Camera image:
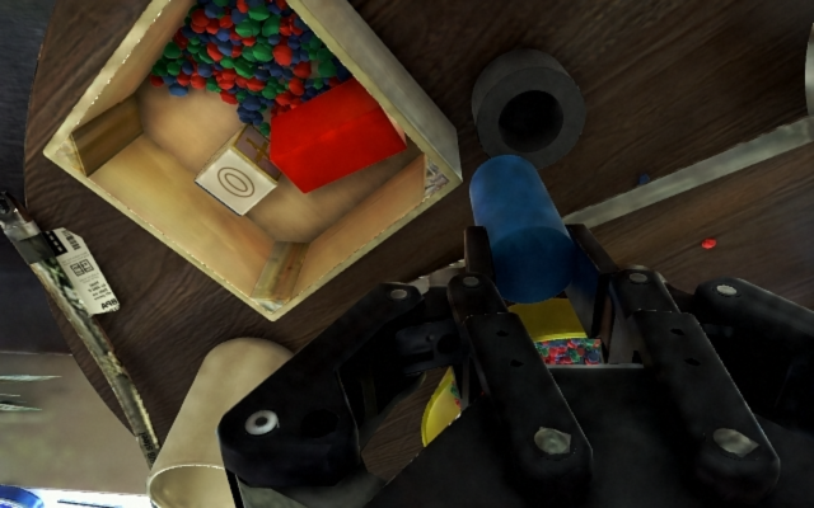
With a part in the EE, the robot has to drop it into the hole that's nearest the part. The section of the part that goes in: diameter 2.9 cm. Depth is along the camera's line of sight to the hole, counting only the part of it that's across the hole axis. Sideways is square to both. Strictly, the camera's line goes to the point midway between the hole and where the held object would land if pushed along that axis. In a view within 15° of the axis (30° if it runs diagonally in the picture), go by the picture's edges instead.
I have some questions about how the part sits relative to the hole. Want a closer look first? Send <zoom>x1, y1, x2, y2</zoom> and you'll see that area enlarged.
<zoom>360, 50, 640, 330</zoom>
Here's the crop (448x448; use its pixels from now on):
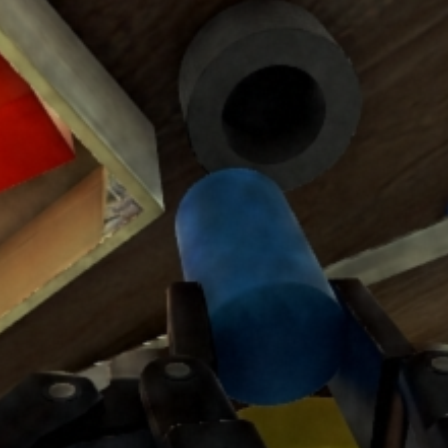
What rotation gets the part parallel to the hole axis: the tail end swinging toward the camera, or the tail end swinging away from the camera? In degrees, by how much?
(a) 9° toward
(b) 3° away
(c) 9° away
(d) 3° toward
b
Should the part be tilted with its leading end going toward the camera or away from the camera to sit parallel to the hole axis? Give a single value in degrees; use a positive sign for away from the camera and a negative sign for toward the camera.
-3
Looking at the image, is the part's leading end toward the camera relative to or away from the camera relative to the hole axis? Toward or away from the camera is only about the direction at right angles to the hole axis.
Away
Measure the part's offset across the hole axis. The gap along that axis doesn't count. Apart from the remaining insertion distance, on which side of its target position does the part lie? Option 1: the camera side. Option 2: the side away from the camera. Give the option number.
2
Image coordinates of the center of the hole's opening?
(273, 116)
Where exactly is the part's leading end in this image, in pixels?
(231, 220)
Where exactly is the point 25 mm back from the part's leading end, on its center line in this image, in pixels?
(246, 265)
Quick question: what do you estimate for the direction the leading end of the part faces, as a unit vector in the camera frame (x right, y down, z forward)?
[0.03, -0.53, 0.85]
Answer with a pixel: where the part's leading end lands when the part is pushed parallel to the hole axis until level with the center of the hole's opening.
(213, 155)
